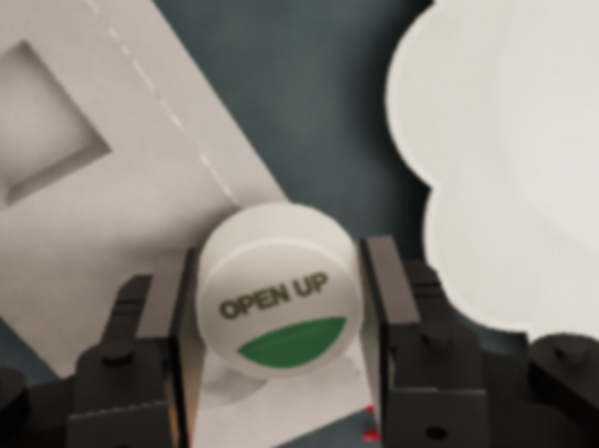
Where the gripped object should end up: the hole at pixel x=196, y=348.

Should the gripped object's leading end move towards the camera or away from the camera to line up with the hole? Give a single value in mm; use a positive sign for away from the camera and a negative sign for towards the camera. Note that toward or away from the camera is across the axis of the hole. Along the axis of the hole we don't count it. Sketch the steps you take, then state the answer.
Leading end at (279, 274), hole at (196, 348)
Gap along the axis ≈ 7.8 mm
Pushed straight in, it lands at (278, 250)
Its miss has a component of 98.4 px towards the camera
Scale that way ≈ 3.73 px/mm
Offset = 98.4 / 3.73 = 26.4 mm
=> 26.4
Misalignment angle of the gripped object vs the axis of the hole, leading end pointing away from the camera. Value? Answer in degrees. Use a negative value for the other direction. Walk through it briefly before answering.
Leading end at (279, 274)
10 mm back along its center line: (280, 302)
If it were straight, that would be at (280, 307)
The difference has a component of 4.9 px towards the camera
At about 4.19 px/mm, that's 4.9 / 4.19 = 1.2 mm
Its rear end leans asin(1.2 / 10) = 7° that way, so its leading end points away from the camera
=> 7
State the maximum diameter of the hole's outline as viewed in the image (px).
172 px
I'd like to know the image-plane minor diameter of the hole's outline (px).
128 px
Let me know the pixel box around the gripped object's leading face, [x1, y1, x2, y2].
[198, 201, 359, 341]
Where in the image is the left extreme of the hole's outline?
(109, 348)
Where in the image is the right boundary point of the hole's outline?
(282, 348)
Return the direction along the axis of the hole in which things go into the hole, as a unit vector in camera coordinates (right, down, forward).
[-0.06, -0.53, 0.84]
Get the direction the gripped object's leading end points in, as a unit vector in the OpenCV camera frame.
[-0.05, -0.43, 0.90]
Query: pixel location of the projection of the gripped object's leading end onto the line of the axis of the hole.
(194, 374)
